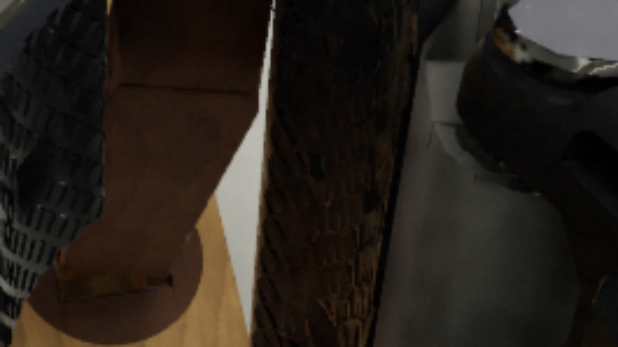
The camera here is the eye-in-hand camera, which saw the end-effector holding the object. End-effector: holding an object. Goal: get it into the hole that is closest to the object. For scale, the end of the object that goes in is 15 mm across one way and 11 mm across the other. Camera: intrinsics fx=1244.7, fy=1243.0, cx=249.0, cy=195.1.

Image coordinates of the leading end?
(113, 244)
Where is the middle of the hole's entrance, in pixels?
(109, 253)
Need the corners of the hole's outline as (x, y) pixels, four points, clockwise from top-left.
(48, 222), (154, 210), (169, 284), (61, 298)
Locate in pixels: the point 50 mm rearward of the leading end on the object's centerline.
(166, 104)
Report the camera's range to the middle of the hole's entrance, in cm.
18.3 cm
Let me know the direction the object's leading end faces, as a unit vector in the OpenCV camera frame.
[-0.21, 0.34, 0.92]
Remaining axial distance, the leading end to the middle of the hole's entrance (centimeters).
0.3 cm
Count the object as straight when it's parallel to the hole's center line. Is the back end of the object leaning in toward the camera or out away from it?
toward
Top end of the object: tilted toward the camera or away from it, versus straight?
Toward
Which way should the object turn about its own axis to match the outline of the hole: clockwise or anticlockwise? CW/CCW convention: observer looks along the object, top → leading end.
anticlockwise
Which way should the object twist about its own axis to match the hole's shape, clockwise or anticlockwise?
anticlockwise
